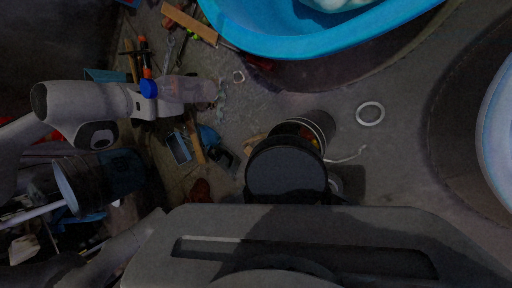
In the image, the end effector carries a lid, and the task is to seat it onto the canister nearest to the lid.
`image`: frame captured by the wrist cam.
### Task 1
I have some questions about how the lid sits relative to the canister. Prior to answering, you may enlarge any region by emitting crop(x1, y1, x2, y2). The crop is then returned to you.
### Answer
crop(230, 80, 380, 230)
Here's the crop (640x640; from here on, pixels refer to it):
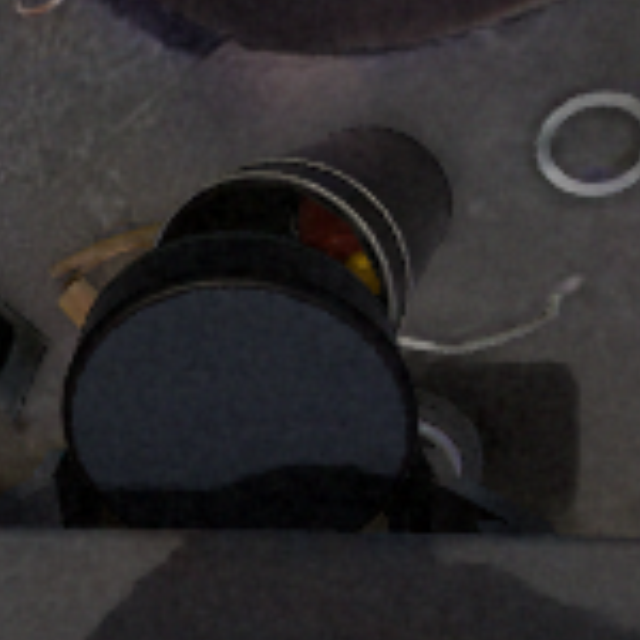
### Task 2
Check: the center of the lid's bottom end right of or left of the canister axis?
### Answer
right
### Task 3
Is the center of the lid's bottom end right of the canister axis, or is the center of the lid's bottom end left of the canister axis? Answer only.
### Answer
right
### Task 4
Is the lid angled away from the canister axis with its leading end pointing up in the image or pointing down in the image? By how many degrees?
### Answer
up, 7°
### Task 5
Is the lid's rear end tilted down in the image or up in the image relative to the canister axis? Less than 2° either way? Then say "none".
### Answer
down
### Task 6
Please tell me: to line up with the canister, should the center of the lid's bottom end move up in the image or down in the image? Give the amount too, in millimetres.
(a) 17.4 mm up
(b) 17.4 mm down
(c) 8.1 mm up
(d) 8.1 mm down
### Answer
c
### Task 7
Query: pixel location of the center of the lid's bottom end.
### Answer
(232, 379)
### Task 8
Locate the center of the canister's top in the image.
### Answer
(258, 298)
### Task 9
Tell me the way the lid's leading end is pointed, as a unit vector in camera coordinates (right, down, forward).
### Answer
[0.16, -0.40, 0.90]
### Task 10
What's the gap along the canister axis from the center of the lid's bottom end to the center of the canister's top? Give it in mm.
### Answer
Unclear at this size: roughly 35 to 58 mm. A closer look would settle it.
